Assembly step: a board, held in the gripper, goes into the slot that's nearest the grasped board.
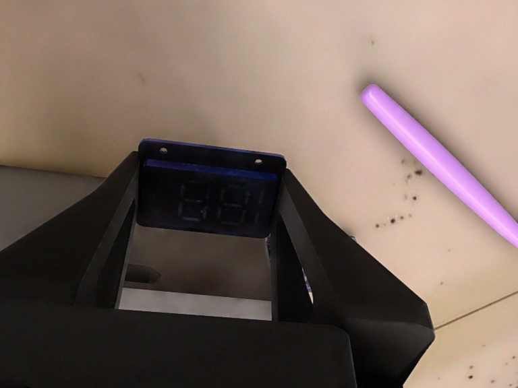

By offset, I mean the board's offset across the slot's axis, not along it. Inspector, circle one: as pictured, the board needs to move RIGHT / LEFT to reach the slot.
Left
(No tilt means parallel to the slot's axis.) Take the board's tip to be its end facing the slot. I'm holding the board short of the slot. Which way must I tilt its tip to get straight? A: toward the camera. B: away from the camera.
A
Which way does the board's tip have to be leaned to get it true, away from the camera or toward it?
Toward
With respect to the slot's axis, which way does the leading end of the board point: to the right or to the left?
Right
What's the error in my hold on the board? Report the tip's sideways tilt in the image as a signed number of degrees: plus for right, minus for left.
1.5°
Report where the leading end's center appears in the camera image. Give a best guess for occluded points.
(202, 231)
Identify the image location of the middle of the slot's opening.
(91, 268)
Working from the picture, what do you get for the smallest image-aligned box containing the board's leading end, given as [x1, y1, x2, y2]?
[135, 223, 267, 239]
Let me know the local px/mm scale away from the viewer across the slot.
1.7
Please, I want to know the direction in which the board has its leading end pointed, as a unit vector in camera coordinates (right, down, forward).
[-0.17, 0.78, 0.60]
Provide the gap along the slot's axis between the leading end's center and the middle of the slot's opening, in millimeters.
18.1
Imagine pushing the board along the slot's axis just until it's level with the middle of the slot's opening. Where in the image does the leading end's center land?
(196, 277)
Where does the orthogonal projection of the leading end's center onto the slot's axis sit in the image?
(94, 220)
